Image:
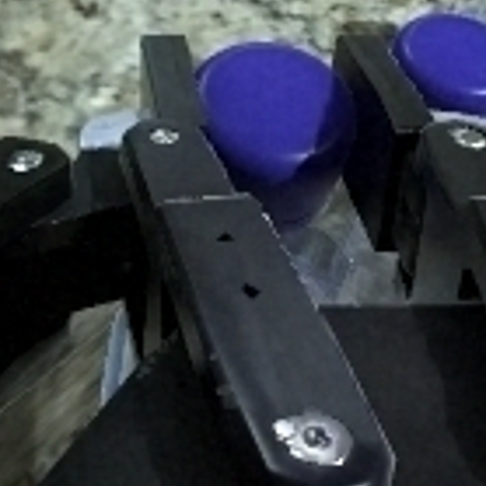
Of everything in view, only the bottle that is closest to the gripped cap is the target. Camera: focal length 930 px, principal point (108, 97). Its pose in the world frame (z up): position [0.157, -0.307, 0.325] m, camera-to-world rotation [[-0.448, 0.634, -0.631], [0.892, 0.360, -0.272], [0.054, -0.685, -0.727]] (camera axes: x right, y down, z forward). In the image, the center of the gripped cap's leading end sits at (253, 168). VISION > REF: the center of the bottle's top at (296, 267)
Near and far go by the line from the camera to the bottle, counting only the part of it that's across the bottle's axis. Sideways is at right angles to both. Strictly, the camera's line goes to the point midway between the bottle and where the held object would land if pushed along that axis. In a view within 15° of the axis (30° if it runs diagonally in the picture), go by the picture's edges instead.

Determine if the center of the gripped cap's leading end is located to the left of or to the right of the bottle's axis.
Left
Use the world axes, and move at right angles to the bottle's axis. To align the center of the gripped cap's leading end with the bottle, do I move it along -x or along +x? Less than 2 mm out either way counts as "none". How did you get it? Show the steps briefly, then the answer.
Move right ≈ 12.6 mm, along [-0.10, 0.99, 0.00]
Move to the far side ≈ -9.2 mm, along [-0.99, -0.10, 0.00]
x: 12.6 × -0.1 + -9.2 × -0.99 = 7.8 mm
So: +x
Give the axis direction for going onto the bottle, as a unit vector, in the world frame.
[0.00, 0.00, -1.00]
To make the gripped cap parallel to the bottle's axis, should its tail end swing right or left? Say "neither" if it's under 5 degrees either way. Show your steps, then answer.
Lower end at (253, 168)
20 mm back along its center line: (273, 98)
If it were straight, that would be at (273, 92)
The difference has a component of 1.6 px right
At about 6.09 px/mm, that's 1.6 / 6.09 = 0.3 mm
Its tail end leans asin(0.3 / 20) = 1° that way, so its lower end points left
So: neither
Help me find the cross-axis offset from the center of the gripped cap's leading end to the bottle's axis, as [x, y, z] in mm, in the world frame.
[7.9, 13.5, 0.0]
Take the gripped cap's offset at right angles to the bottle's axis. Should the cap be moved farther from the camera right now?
No
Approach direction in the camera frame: [-0.05, 0.68, 0.73]
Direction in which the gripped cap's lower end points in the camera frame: [-0.05, 0.64, 0.77]
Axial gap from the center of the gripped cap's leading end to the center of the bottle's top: 11.9 mm
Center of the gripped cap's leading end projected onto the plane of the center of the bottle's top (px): (243, 207)
